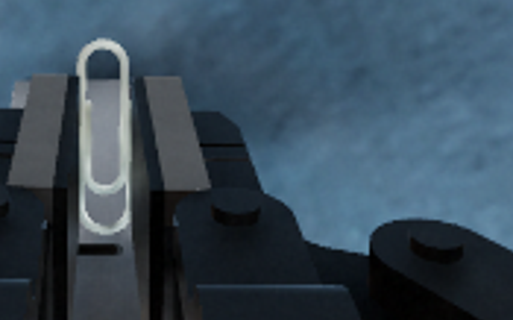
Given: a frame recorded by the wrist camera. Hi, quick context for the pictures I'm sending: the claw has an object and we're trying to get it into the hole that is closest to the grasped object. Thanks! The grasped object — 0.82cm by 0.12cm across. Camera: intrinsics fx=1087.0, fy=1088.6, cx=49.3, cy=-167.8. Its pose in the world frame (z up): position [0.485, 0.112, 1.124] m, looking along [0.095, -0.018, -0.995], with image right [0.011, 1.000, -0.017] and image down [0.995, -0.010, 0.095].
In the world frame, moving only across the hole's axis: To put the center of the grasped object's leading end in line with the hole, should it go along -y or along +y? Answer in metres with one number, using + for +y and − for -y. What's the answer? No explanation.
-0.003
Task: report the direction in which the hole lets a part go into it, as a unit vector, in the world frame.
[1.00, 0.00, 0.00]
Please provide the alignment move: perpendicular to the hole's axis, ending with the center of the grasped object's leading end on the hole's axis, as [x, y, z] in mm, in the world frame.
[0.0, -3.3, 0.1]
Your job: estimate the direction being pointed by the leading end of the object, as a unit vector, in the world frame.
[1.00, -0.01, -0.02]
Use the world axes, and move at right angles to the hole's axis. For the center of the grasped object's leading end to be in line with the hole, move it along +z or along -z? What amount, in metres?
0.000 m
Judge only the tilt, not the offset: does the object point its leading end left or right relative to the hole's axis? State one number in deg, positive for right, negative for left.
-1
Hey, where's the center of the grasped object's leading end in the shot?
(105,233)
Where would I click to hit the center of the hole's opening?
(82,249)
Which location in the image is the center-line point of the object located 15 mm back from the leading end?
(106,132)
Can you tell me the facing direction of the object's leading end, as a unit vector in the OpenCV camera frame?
[0.00, 0.99, 0.11]
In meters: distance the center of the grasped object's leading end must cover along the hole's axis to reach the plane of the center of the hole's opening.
0.002 m
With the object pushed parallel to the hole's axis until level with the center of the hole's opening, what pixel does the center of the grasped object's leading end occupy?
(105,249)
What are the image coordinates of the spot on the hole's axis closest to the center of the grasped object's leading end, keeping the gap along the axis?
(82,233)
